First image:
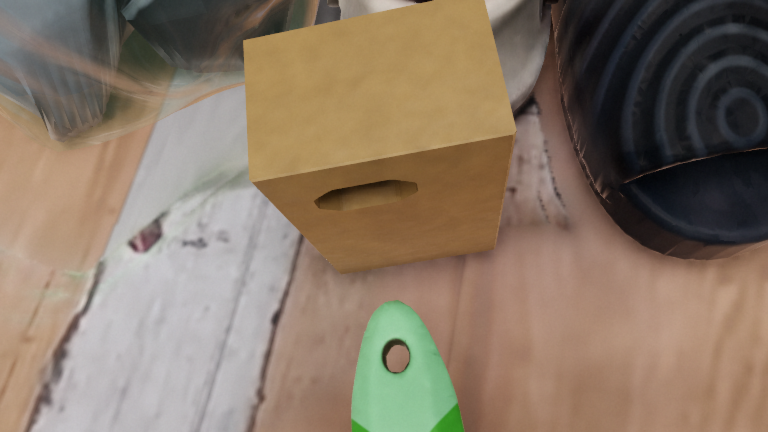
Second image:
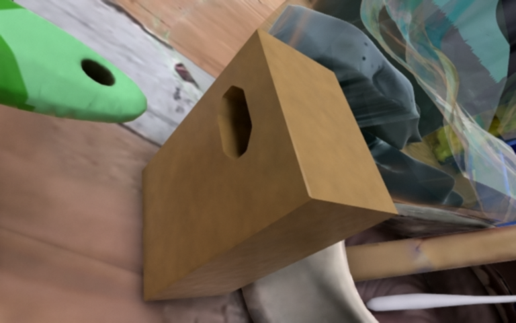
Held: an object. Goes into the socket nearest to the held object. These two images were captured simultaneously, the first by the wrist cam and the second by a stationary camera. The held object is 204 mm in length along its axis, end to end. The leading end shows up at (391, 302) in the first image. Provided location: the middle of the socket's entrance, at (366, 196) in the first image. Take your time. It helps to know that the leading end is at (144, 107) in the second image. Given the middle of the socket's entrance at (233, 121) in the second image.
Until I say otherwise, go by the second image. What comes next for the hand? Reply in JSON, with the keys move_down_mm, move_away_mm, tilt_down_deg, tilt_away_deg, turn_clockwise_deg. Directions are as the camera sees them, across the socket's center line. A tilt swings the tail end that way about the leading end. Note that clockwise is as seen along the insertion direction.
{"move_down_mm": -4.5, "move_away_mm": -0.6, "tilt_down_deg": 6, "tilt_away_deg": 6, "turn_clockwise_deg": 0}
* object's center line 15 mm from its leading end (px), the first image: (398, 357)
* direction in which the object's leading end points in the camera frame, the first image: [-0.11, -0.87, 0.49]
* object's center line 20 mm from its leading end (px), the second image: (71, 77)
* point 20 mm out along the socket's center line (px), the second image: (181, 104)
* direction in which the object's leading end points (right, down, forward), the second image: [0.66, 0.26, 0.71]
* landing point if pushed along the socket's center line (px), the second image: (228, 133)
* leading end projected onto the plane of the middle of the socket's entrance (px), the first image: (377, 199)

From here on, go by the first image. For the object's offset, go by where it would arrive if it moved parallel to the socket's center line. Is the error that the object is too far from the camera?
Yes

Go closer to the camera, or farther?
Closer.
